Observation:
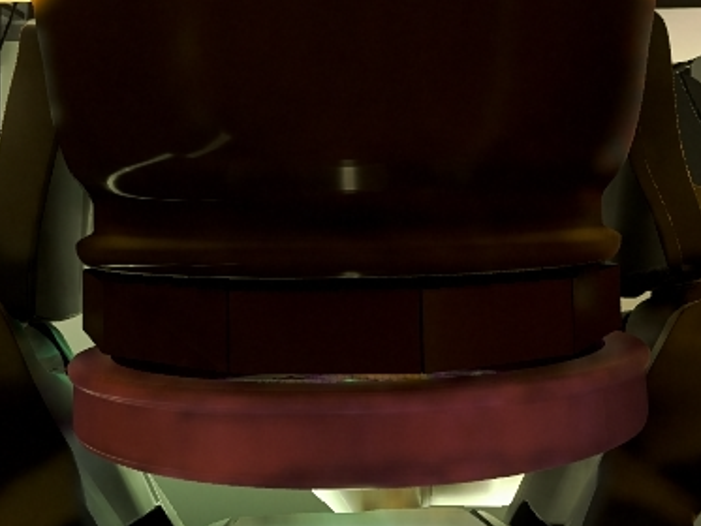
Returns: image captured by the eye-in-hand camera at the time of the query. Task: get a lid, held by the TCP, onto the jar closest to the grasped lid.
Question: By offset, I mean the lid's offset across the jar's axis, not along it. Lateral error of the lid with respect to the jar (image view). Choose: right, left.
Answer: Right

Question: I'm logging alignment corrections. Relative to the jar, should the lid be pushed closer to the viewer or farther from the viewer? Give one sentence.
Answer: It should be pushed closer to the viewer.

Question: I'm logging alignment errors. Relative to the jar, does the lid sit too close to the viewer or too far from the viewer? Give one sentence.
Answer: It sits too far from the viewer.

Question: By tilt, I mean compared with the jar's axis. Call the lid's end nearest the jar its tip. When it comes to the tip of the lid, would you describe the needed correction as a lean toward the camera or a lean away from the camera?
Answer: Toward

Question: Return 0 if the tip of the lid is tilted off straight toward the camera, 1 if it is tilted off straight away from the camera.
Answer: 1

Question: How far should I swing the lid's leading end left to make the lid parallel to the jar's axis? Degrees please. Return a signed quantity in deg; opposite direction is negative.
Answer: -1
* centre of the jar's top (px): [348, 316]
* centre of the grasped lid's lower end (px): [356, 340]
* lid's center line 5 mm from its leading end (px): [357, 382]
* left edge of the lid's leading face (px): [84, 348]
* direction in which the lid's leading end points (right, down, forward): [-0.03, -0.99, 0.14]
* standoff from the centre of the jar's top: 0.003 m
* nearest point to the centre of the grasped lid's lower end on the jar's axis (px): [349, 346]
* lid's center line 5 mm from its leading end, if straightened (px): [357, 381]
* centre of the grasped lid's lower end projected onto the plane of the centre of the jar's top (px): [355, 312]
